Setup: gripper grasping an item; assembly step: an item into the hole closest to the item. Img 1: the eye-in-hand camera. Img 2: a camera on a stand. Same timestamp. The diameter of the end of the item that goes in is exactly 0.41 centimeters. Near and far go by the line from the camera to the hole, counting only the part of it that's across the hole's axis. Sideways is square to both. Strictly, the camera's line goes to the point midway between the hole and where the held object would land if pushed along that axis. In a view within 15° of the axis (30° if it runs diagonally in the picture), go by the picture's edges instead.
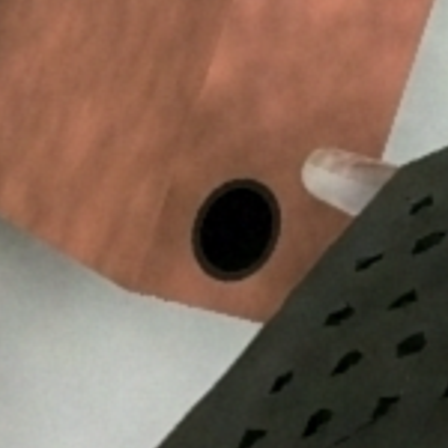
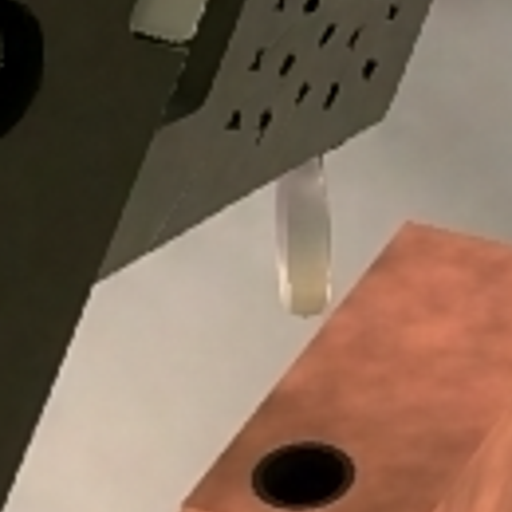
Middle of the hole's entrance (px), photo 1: (237, 230)
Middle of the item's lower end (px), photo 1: (316, 170)
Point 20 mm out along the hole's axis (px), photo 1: (397, 310)
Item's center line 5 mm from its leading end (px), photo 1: (361, 183)
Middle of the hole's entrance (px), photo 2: (303, 476)
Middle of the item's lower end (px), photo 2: (305, 309)
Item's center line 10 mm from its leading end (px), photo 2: (303, 192)
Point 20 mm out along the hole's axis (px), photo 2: (279, 251)
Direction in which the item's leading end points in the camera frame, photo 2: [0.00, 0.86, 0.52]
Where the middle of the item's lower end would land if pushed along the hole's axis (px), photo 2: (316, 417)
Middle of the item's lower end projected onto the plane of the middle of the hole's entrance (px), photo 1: (241, 138)

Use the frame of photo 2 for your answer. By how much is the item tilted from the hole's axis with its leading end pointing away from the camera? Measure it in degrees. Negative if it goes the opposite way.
-3

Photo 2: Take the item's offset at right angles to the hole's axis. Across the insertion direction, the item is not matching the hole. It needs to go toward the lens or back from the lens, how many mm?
Toward the lens, 6.6 mm.
